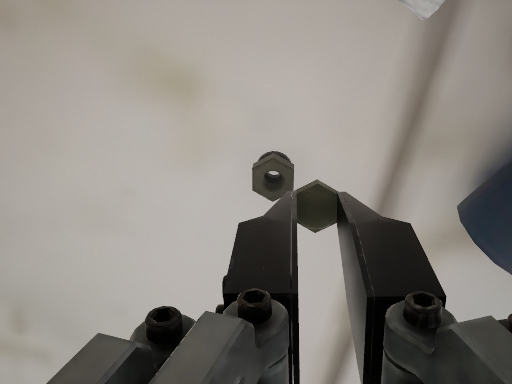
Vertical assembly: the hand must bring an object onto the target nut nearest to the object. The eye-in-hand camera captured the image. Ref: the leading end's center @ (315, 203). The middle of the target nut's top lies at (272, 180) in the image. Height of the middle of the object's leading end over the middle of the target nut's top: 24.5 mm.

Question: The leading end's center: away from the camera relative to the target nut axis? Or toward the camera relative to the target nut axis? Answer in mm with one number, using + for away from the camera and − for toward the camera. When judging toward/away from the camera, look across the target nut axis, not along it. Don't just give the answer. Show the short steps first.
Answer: Leading end at (315, 203), target nut at (272, 180)
Gap along the axis ≈ 24.5 mm
Pushed straight on, it lands at (314, 173)
Its miss has a component of 10.0 px toward the camera
Scale that way ≈ 2.81 px/mm
Offset = 10.0 / 2.81 = 3.6 mm
Answer: -3.6
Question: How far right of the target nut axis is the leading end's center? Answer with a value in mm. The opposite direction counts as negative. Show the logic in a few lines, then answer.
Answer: Leading end at (315, 203), target nut at (272, 180)
Gap along the axis ≈ 24.5 mm
Pushed straight on, it lands at (314, 173)
Its miss has a component of 40.7 px right
Scale that way ≈ 3.02 px/mm
Offset = 40.7 / 3.02 = 13.5 mm
Answer: 13.5
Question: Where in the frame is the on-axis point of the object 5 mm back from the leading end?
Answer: (316, 210)
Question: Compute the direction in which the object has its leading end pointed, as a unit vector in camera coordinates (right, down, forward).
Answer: [0.07, -0.36, 0.93]
